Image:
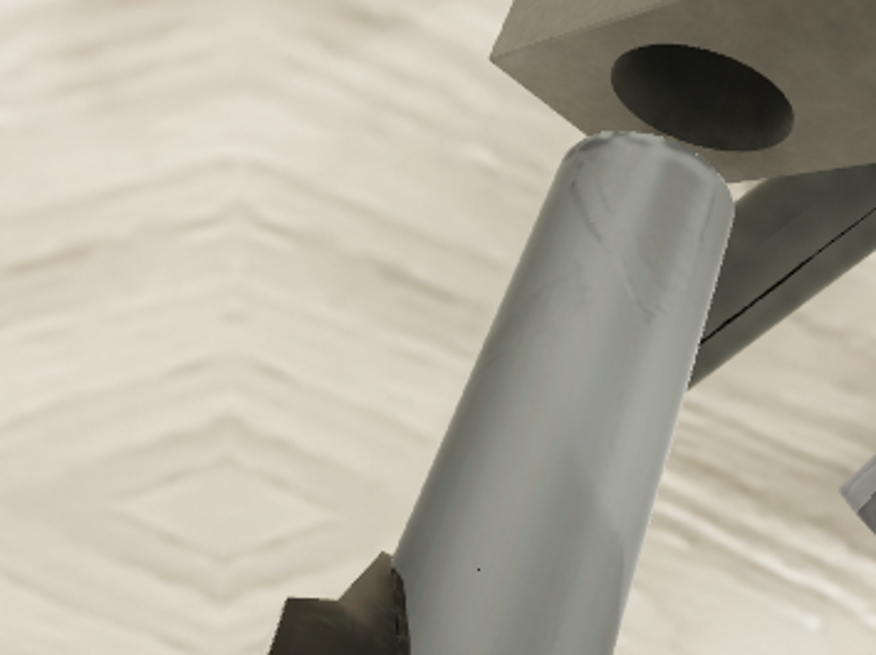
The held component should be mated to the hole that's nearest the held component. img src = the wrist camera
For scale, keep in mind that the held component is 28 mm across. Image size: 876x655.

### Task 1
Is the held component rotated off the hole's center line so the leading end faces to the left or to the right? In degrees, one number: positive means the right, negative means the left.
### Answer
0
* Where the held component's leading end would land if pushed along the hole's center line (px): [674, 112]
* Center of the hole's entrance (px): [700, 100]
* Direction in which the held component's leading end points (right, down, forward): [0.31, -0.71, 0.63]
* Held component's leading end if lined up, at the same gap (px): [671, 186]
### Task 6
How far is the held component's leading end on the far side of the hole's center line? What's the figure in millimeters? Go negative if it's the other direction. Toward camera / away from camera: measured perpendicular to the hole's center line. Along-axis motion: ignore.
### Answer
6.1
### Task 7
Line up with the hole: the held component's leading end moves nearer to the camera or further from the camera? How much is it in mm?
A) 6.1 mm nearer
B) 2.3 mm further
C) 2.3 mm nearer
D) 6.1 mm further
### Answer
A
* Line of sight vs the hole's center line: 60 degrees
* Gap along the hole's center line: 15.4 mm
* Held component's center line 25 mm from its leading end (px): [600, 322]
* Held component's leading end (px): [645, 194]
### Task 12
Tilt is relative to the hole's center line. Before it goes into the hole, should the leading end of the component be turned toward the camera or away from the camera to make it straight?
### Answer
toward
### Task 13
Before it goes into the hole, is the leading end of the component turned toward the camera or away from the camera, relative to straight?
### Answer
away
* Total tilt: 16 degrees
